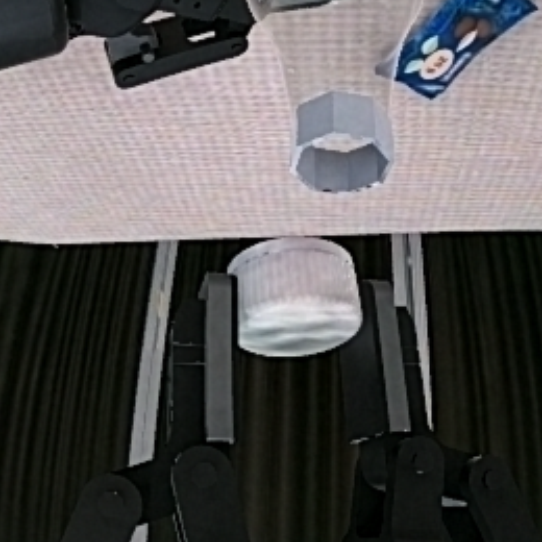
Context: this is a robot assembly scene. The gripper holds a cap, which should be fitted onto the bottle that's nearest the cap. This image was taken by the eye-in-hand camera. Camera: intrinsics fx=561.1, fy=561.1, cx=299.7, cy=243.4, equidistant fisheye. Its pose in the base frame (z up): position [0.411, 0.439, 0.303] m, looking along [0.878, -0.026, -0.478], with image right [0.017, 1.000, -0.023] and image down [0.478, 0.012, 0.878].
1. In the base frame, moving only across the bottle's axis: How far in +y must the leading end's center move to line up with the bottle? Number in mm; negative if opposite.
12
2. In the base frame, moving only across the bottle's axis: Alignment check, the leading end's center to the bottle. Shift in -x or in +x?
-x
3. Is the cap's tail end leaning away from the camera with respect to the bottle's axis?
no
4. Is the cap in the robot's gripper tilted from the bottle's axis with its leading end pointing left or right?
left
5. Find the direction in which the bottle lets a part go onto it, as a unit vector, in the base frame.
[0.00, 0.00, -1.00]
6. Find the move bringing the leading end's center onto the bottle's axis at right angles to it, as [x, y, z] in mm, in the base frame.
[-14.8, 12.5, 0.0]
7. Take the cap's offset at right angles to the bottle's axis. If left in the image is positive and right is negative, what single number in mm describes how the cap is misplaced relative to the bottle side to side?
+12 mm
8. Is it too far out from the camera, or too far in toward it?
Too far out from the camera, 15 mm.
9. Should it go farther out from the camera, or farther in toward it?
Farther in toward the camera, 15 mm.
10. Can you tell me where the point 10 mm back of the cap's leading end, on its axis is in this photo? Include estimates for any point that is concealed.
[293, 307]
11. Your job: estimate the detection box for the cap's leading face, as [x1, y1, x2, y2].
[227, 236, 352, 300]
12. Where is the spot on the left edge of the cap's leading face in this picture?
[227, 277]
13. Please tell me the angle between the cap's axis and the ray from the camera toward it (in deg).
60 deg
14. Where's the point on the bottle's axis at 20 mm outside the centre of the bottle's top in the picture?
[343, 236]
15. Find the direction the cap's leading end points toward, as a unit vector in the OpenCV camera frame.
[-0.10, -0.83, 0.54]
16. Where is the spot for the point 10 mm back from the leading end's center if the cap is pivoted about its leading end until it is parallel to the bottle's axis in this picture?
[288, 308]
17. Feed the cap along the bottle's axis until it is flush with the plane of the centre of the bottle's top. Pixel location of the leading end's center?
[292, 198]
